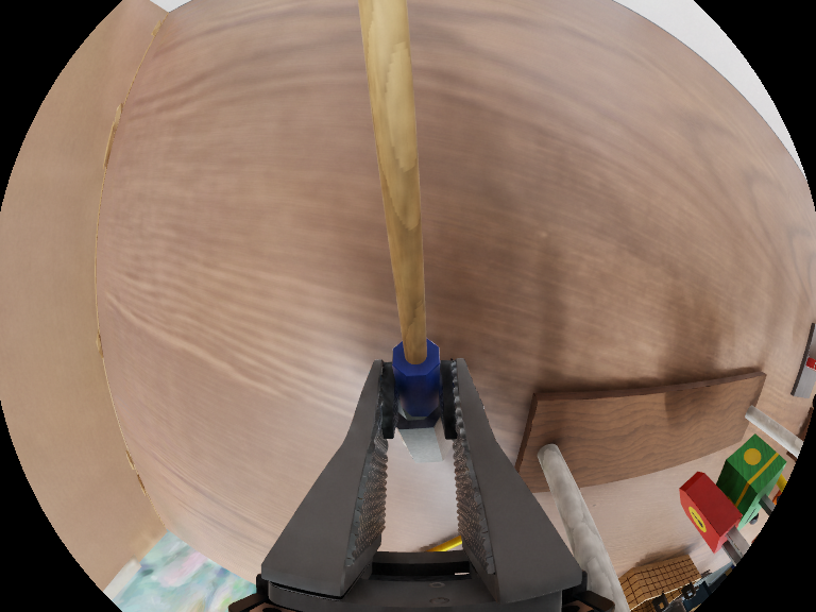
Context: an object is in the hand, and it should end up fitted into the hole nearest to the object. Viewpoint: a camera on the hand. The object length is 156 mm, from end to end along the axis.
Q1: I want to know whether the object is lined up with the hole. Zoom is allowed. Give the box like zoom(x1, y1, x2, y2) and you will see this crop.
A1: zoom(330, 320, 470, 460)
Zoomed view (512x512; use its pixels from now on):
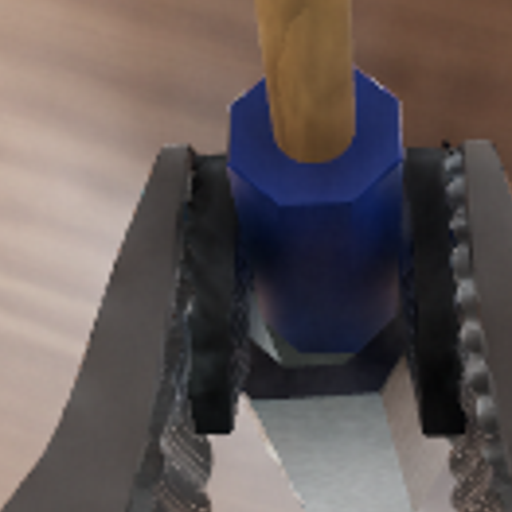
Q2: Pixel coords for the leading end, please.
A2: [329, 295]
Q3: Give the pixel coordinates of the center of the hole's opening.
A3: [315, 303]
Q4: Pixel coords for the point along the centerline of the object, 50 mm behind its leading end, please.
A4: [305, 28]
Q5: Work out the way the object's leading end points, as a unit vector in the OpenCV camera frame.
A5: [0.07, 0.67, 0.74]
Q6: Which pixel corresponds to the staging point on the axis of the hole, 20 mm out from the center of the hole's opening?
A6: [283, 206]
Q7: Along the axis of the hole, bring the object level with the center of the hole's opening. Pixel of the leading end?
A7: [332, 305]
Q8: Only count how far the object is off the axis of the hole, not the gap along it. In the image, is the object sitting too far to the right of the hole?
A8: Yes
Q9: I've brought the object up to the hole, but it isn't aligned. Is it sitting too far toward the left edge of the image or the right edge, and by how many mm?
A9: The right edge, 1.8 mm
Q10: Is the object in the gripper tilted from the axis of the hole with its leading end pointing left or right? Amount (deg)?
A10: left, 4.5°
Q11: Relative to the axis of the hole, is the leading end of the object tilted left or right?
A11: left
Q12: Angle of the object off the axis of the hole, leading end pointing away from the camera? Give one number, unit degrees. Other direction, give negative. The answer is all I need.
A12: 8.8
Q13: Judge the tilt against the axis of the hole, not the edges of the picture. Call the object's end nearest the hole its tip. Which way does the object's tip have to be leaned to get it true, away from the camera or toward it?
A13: Toward
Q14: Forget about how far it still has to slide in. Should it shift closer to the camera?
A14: No
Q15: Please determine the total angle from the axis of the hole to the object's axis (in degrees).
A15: 9.9°
